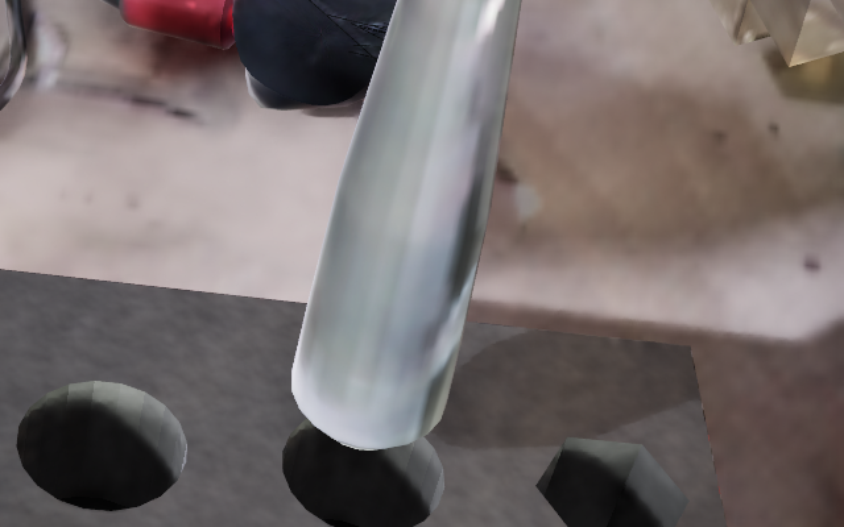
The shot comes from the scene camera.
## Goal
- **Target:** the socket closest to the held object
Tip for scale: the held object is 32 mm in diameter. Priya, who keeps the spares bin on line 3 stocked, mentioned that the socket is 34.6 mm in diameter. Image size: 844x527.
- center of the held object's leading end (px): (363, 414)
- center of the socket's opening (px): (363, 469)
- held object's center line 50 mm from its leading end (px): (403, 243)
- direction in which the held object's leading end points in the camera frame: [-0.17, 0.70, 0.69]

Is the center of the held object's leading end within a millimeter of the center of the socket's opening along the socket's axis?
no
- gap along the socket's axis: 13.1 mm
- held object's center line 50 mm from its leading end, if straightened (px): (412, 241)
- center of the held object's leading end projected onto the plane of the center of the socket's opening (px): (351, 454)
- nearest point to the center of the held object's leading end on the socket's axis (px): (375, 428)

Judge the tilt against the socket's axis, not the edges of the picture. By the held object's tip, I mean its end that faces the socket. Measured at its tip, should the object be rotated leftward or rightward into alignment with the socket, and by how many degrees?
Leftward, 2°

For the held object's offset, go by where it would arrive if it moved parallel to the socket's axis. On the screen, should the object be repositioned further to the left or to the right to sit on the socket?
It should be repositioned further to the right.

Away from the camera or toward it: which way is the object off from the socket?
away

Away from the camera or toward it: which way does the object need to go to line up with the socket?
toward

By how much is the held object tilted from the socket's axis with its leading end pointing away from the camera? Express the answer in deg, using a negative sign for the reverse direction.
1
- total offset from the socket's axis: 4.5 mm
